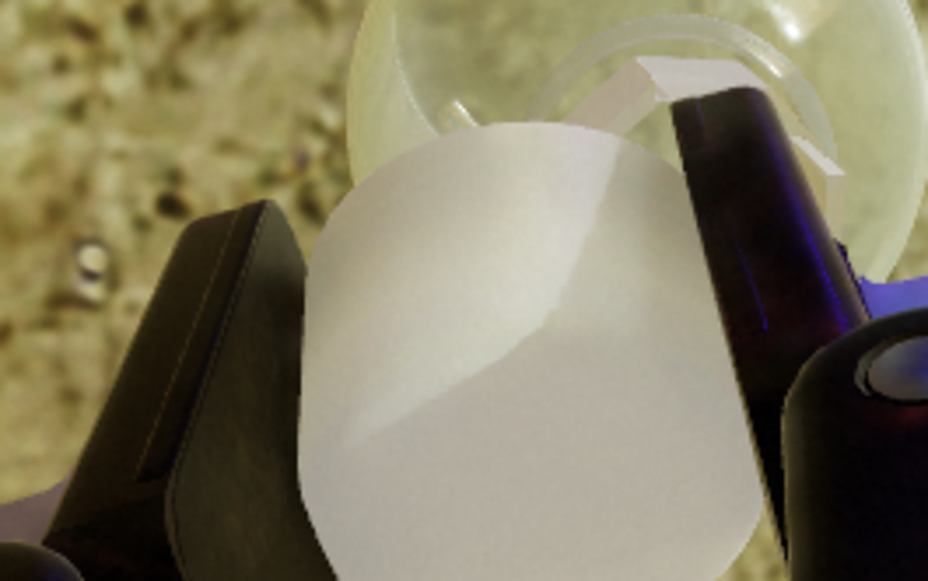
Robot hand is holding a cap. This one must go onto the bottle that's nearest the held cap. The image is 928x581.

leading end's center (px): [520, 291]
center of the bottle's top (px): [704, 225]
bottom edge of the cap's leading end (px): [517, 440]
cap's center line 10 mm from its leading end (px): [529, 400]
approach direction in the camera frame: [-0.10, -0.14, 0.99]
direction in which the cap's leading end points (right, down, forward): [-0.10, -0.56, 0.82]
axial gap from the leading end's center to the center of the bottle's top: 14 mm
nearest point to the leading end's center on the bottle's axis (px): [734, 273]
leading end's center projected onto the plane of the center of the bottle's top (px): [514, 240]
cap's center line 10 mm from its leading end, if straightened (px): [526, 335]
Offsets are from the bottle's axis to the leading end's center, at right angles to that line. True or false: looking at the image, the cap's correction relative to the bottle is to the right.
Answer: True
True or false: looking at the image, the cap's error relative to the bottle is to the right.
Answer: False
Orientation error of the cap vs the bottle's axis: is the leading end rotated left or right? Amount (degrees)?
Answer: 1° left
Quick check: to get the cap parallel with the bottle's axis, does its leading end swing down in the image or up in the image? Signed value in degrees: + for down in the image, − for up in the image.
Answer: 26
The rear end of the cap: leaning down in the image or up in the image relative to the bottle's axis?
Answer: down
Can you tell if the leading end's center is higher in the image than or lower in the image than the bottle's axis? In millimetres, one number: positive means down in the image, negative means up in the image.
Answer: 1
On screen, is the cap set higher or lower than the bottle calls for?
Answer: lower
